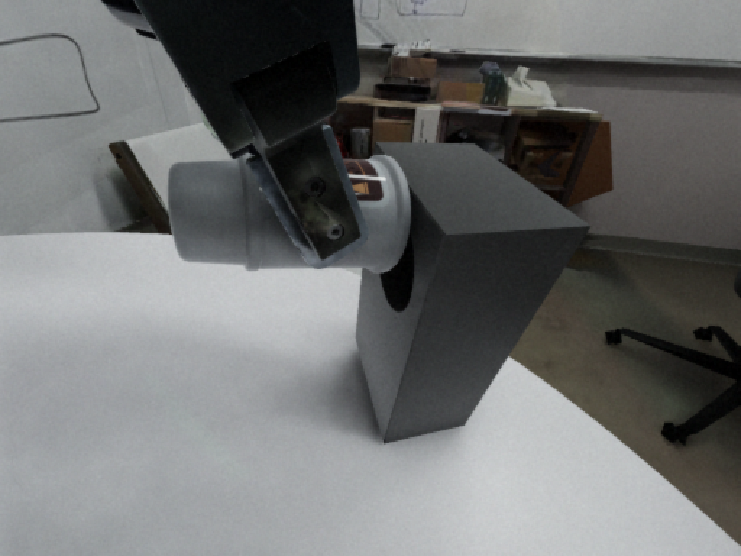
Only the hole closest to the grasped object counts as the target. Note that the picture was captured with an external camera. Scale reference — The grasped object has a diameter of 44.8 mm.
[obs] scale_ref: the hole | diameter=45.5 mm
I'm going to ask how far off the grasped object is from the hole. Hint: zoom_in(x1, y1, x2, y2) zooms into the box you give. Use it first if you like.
zoom_in(120, 10, 460, 350)
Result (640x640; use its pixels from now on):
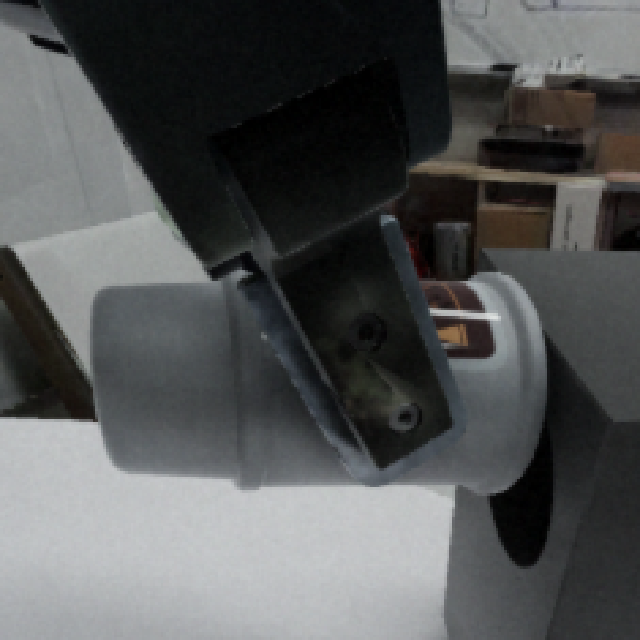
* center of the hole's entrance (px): (513, 465)
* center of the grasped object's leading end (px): (491, 387)
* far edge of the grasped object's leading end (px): (448, 394)
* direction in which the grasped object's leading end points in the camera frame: [0.90, -0.09, 0.43]
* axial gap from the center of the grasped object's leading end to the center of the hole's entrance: 4.8 mm
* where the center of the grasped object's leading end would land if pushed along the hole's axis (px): (512, 386)

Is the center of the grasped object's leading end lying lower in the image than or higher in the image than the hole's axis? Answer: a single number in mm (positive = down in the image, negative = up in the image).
-17.0

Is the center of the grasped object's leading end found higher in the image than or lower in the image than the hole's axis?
higher

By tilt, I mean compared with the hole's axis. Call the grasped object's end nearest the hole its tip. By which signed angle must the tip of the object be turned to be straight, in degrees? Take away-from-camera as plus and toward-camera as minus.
-11°

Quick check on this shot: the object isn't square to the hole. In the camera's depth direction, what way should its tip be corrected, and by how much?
Toward the camera, 11°

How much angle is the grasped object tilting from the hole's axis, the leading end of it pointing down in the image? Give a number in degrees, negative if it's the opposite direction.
1

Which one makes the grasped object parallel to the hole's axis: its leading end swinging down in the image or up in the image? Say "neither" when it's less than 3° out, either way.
neither
